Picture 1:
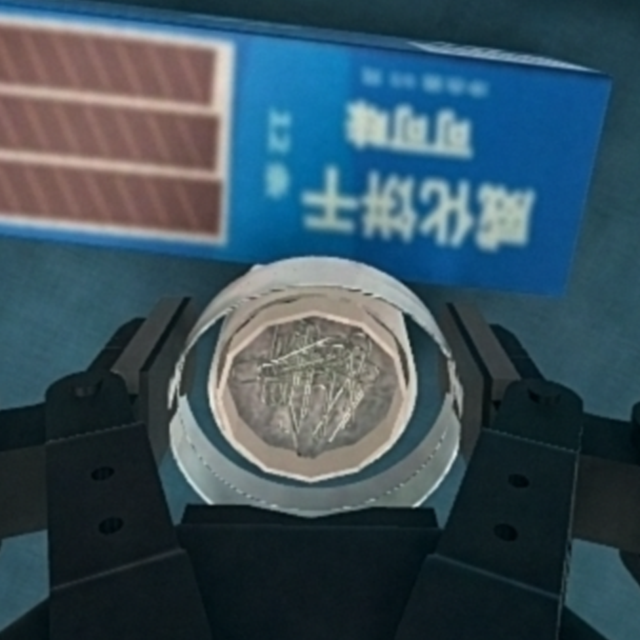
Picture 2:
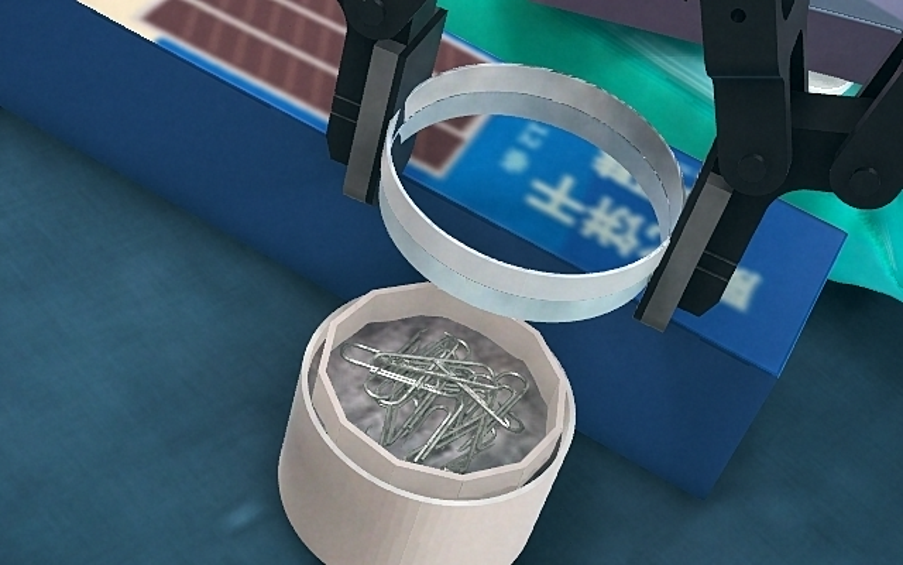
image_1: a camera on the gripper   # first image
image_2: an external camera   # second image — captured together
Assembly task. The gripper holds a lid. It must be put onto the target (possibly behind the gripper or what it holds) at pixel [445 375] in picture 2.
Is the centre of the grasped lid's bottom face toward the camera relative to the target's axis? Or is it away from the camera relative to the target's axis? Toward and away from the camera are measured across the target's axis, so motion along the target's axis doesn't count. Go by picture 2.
Away
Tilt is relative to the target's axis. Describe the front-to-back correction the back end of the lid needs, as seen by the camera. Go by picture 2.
Leaning away from the camera
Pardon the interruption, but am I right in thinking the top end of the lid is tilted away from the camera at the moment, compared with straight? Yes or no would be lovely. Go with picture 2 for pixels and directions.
No
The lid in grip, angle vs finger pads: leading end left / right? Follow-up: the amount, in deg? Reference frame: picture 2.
Left, 1°
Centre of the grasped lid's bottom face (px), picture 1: (316, 378)
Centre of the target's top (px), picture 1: (313, 399)
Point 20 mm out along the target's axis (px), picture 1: (312, 452)
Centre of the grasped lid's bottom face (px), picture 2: (521, 211)
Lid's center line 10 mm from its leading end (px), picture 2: (533, 175)
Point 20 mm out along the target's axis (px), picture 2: (468, 307)
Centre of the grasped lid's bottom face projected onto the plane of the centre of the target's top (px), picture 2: (489, 302)
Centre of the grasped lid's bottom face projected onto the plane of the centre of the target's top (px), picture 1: (316, 317)
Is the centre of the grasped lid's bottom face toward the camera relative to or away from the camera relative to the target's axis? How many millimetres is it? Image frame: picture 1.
Toward, 23.6 mm
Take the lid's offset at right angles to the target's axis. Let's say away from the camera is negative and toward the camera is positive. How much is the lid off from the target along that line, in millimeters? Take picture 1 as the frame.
+23.6 mm
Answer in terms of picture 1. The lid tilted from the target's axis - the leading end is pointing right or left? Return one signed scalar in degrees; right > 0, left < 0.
+1
